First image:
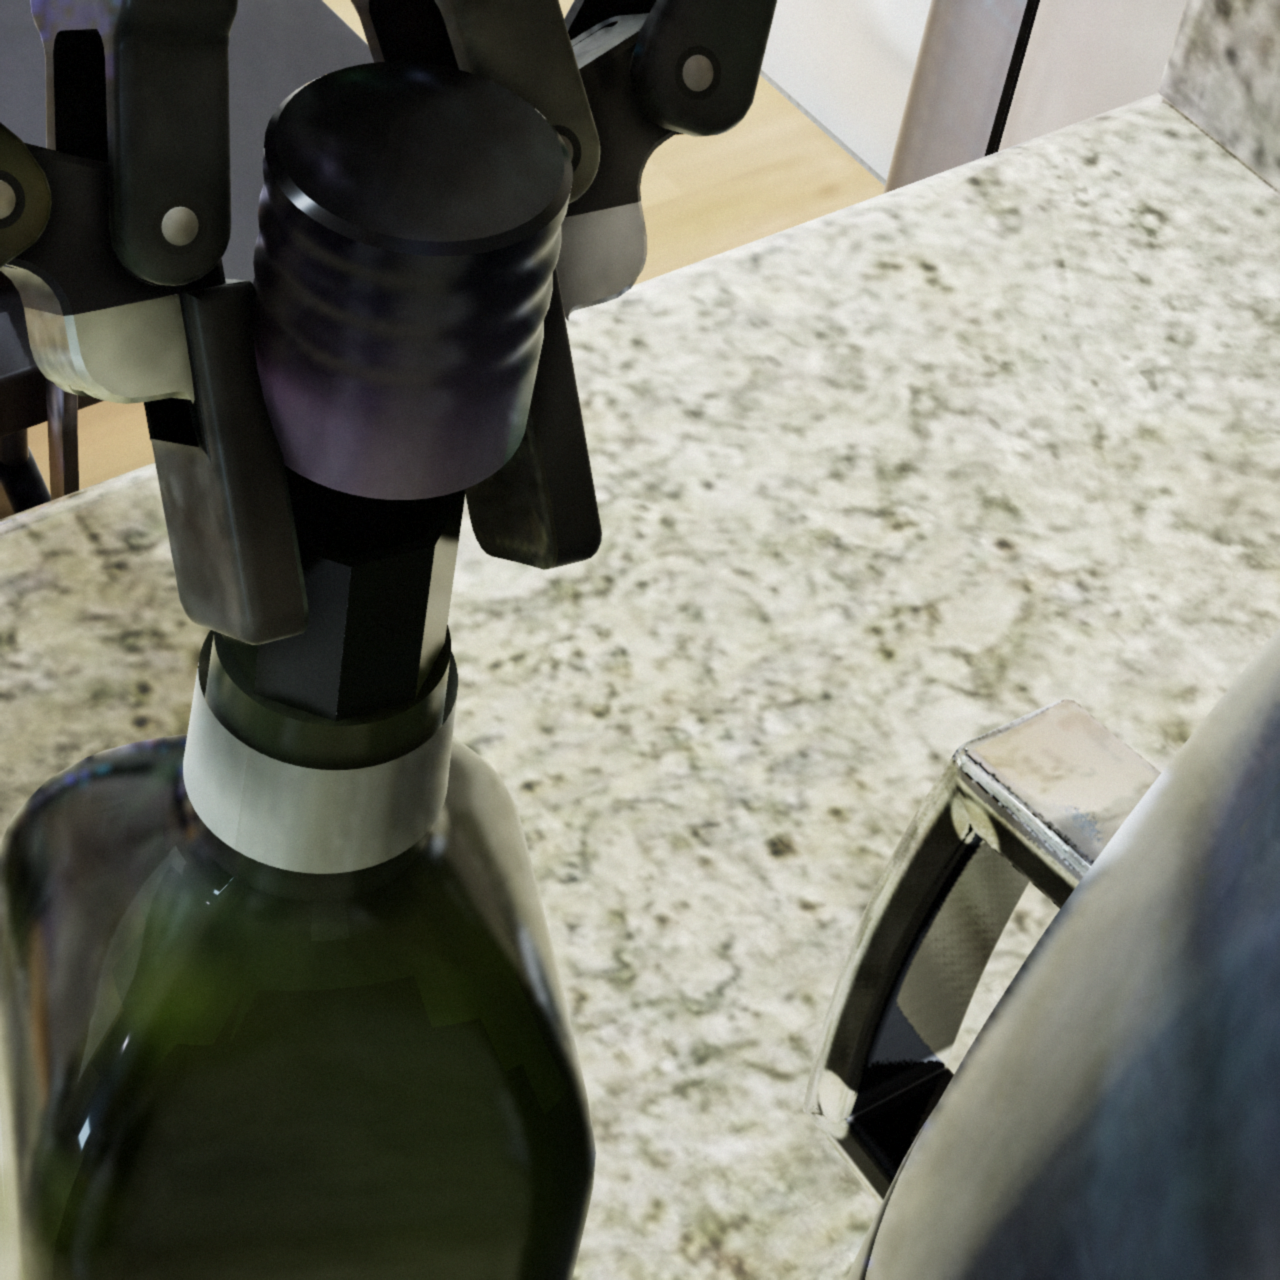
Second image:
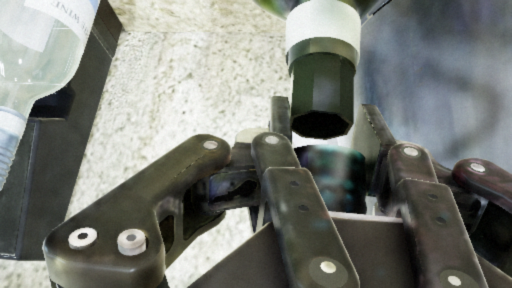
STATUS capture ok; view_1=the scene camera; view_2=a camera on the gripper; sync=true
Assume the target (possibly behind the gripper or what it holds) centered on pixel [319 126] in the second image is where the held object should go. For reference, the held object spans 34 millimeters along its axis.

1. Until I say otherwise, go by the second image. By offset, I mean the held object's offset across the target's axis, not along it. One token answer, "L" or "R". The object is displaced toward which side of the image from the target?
R
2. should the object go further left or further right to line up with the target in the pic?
further left
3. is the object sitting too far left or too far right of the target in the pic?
too far right
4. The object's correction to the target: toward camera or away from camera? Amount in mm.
Toward camera, 2.2 mm.
